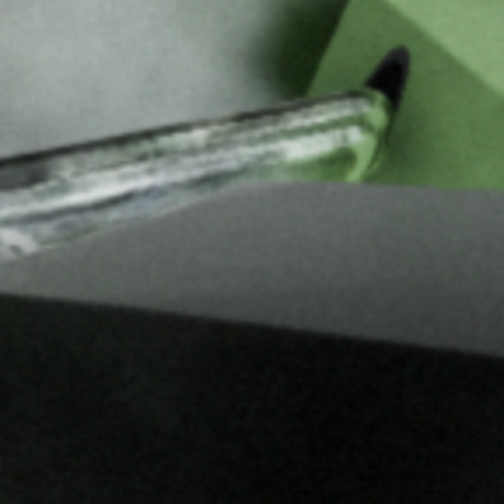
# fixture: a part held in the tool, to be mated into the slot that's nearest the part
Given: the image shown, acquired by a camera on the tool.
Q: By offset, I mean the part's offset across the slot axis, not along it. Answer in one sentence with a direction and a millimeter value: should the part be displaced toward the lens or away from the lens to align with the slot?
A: It should be displaced 4.1 mm away from the lens.
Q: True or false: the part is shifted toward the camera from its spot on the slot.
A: True
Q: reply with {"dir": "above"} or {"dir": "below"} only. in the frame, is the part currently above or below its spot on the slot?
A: {"dir": "below"}
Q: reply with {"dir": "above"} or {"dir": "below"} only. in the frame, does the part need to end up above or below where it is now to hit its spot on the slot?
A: {"dir": "above"}
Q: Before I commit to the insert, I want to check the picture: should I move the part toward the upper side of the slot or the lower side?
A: Move it toward the upper side in the picture.
